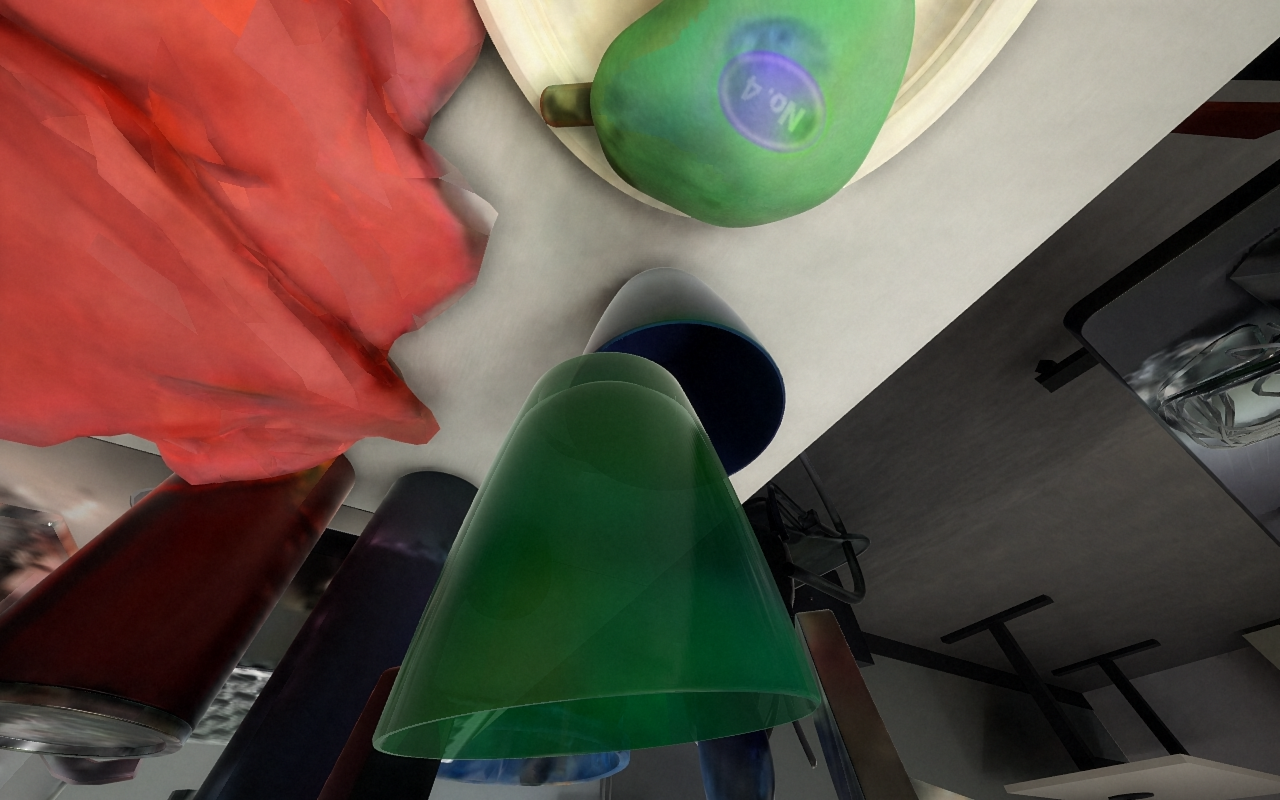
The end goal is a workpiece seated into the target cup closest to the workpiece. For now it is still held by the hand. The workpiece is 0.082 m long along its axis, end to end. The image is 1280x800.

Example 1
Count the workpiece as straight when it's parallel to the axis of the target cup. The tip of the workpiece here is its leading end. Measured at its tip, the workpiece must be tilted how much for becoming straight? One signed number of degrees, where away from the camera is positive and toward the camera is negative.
+7°
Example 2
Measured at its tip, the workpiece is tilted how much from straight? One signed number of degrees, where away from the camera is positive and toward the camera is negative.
-7°
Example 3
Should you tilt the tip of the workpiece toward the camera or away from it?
away
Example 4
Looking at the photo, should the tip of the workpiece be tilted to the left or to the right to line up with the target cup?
To the right.
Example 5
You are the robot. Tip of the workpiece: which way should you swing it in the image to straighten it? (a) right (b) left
a
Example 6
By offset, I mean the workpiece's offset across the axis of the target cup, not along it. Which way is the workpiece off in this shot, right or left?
It's off to the left.
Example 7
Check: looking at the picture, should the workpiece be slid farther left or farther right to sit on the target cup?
Farther right
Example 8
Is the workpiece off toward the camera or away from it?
toward
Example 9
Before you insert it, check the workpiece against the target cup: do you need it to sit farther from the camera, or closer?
Farther
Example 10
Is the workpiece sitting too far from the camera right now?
No
